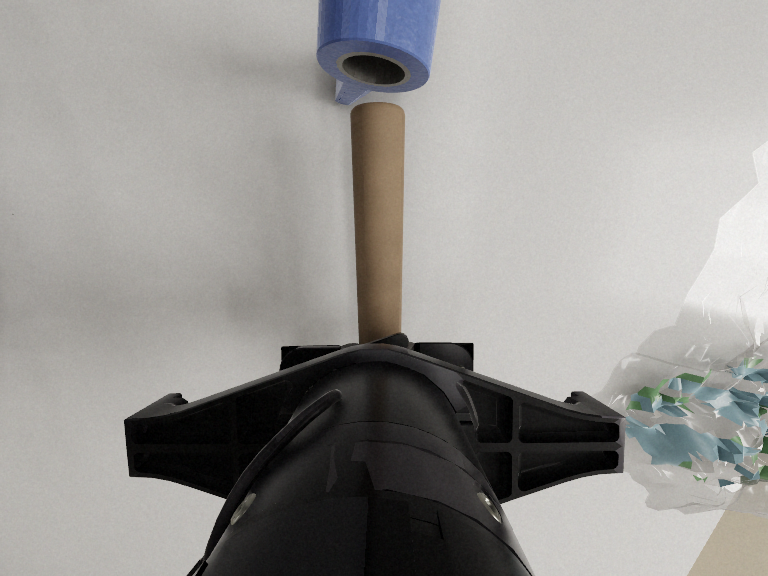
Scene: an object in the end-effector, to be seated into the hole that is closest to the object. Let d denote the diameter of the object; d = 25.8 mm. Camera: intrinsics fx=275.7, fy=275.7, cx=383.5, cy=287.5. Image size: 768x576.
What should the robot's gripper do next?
Swing the object's tail end 7.4° left, pivoting on its leading end. Shift the object 3.3 mm left and 7.7 mm towards the camera. Then guide it straight in.
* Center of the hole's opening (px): (373, 71)
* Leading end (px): (377, 108)
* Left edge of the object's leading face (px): (350, 108)
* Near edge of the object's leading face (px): (378, 100)
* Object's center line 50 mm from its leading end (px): (378, 218)
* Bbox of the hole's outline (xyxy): [342, 55, 405, 84]
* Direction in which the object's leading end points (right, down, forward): [0.00, -0.95, -0.32]
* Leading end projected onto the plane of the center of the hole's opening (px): (380, 79)
